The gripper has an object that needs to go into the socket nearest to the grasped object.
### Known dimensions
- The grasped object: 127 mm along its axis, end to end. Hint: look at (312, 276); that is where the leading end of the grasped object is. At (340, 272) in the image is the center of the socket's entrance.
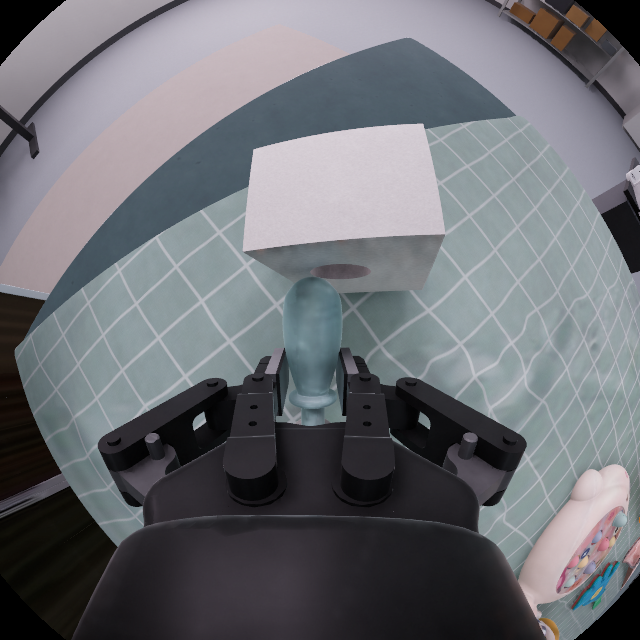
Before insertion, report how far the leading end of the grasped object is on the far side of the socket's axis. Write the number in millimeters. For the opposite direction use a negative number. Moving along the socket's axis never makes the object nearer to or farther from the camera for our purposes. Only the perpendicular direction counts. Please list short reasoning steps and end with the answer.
Leading end at (312, 276), socket at (340, 272)
Gap along the axis ≈ 2.4 mm
Pushed straight in, it lands at (312, 272)
Its miss has a component of 0.4 px closer to the camera
Scale that way ≈ 0.49 px/mm
Offset = 0.4 / 0.49 = 0.8 mm
Answer: -0.8
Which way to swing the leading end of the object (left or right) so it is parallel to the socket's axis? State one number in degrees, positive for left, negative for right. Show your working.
Leading end at (312, 276)
50 mm back along its center line: (312, 369)
If it were straight, that would be at (312, 372)
The difference has a component of 0.4 px left
At about 1.89 px/mm, that's 0.4 / 1.89 = 0.2 mm
Its back end leans asin(0.2 / 50) = 0° that way
Answer: 0
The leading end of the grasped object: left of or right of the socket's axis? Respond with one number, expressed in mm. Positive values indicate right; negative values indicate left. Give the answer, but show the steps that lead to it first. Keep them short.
Leading end at (312, 276), socket at (340, 272)
Gap along the axis ≈ 2.4 mm
Pushed straight in, it lands at (312, 272)
Its miss has a component of 28.1 px left
Scale that way ≈ 1.88 px/mm
Offset = 28.1 / 1.88 = 14.9 mm
Answer: -14.9
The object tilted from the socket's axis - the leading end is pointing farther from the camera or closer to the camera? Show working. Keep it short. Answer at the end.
If it were straight, the object would be seen about 76° from end-on
It's seen about 85° from end-on
Its back end leans 85 - 76 = 9° farther from the camera, so its leading end points closer to the camera
Answer: closer
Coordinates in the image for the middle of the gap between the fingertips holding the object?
(312, 368)
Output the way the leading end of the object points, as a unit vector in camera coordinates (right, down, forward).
[0.00, -1.00, -0.06]
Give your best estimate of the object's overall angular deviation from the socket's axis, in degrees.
9°
